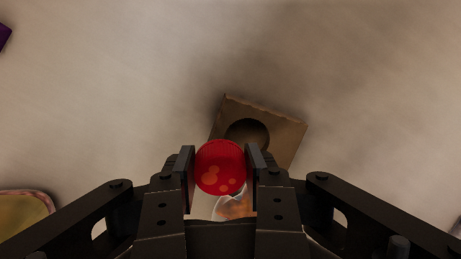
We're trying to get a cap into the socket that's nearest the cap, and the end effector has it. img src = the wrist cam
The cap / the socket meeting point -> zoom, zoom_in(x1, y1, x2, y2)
zoom_in(130, 50, 310, 230)
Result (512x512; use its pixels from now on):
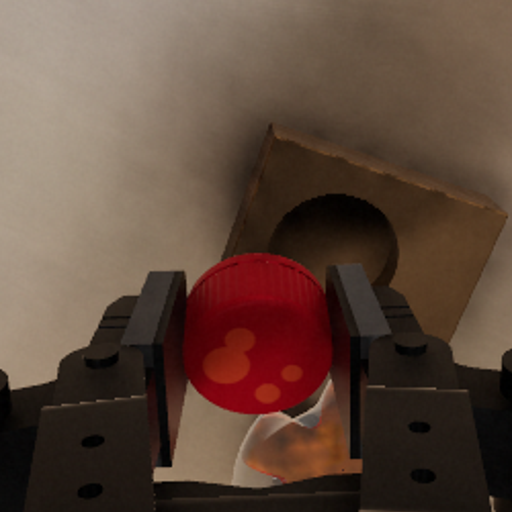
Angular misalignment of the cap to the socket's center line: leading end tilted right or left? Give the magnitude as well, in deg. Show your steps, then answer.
Leading end at [256, 313]
10 mm back along its center line: [258, 342]
If it were straight, that would be at [259, 334]
The difference has a component of 3.0 px left
At about 5.13 px/mm, that's 3.0 / 5.13 = 0.6 mm
Its back end leans asin(0.6 / 10) = 3° that way, so its leading end points right
Answer: 3° right
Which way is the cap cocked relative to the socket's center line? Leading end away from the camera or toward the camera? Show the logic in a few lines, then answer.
Leading end at [256, 313]
10 mm back along its center line: [258, 342]
If it were straight, that would be at [259, 334]
The difference has a component of 8.3 px away from the camera
At about 4.62 px/mm, that's 8.3 / 4.62 = 1.8 mm
Its back end leans asin(1.8 / 10) = 10° that way, so its leading end points toward the camera
Answer: Toward
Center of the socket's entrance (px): [333, 257]
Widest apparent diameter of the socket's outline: 133 px
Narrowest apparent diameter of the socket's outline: 122 px
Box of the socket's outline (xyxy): [267, 194, 398, 317]
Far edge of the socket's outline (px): [346, 315]
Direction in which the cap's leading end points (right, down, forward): [-0.06, -0.49, 0.87]
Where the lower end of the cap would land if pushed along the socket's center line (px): [251, 260]
